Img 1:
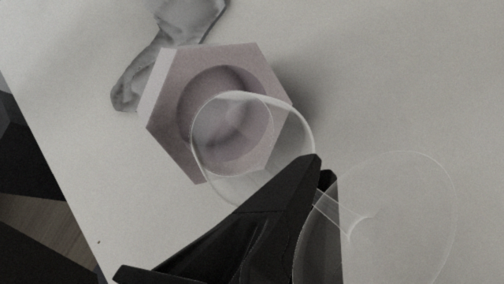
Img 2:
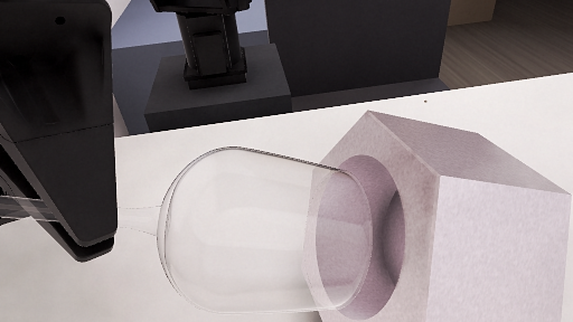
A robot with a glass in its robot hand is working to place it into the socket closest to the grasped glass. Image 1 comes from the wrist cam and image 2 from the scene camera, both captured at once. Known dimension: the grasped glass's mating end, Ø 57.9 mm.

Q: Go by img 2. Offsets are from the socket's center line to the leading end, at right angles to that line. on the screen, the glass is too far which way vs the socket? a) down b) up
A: a
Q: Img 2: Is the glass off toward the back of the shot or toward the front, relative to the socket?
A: Toward the back
